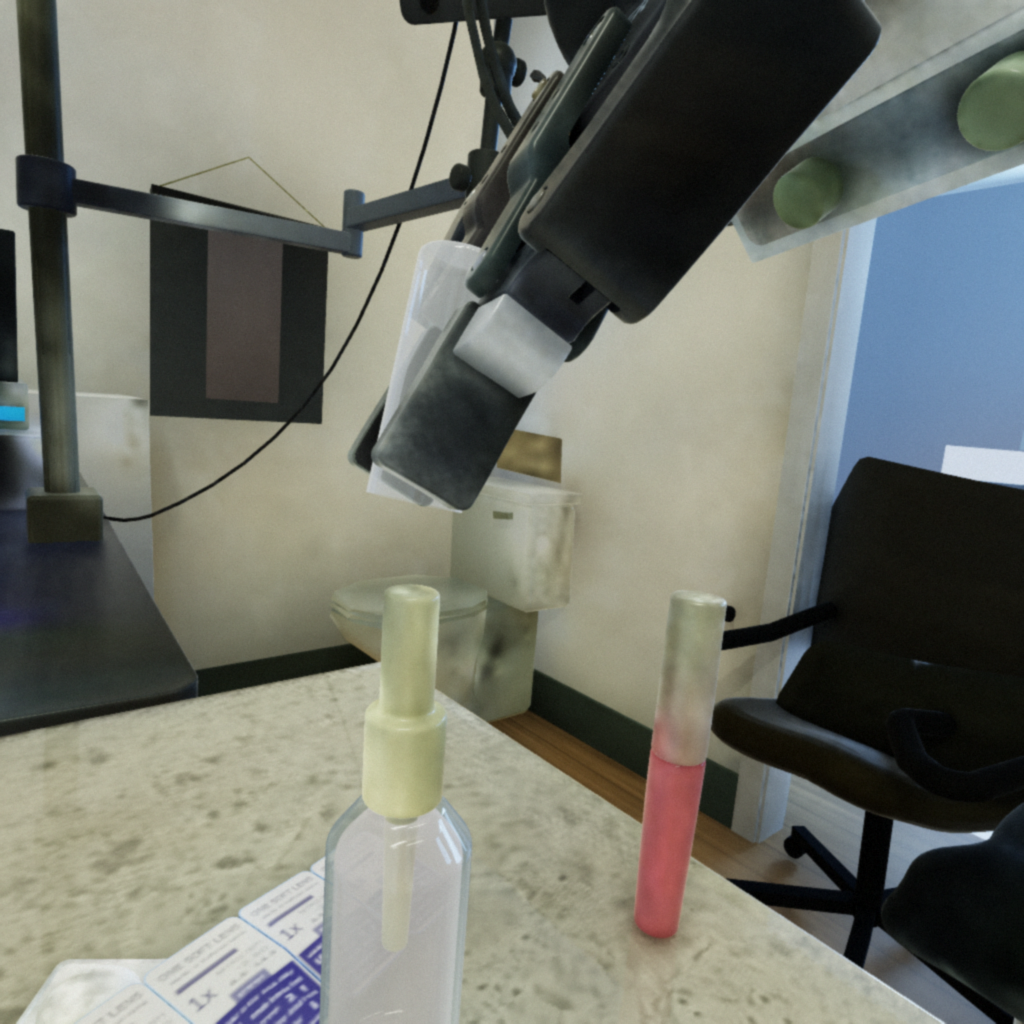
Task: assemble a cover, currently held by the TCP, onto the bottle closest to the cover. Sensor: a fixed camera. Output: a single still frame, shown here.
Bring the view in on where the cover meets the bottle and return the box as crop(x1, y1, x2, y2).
crop(330, 470, 500, 640)
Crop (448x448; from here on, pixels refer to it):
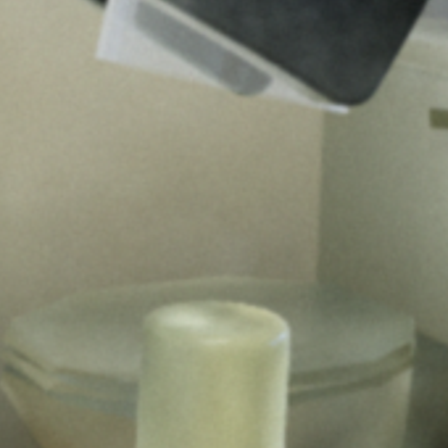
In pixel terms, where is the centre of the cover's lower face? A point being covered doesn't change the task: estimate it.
(222, 85)
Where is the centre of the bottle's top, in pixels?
(216, 317)
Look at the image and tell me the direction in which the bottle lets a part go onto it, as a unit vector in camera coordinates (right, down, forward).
[-0.08, 0.99, 0.15]
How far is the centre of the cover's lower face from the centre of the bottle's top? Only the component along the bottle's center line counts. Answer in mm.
18 mm
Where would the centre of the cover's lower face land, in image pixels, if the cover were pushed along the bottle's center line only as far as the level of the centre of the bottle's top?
(209, 301)
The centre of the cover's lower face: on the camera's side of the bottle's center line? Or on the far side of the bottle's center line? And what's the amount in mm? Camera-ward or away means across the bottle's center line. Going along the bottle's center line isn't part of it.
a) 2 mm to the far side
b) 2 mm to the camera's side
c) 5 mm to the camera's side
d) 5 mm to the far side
d
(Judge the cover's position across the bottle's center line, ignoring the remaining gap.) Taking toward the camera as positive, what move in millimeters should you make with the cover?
5 mm
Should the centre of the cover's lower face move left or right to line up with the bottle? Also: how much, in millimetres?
1 mm right
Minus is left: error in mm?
-1 mm
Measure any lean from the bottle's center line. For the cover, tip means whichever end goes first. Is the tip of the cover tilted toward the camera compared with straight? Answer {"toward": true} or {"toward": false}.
{"toward": true}
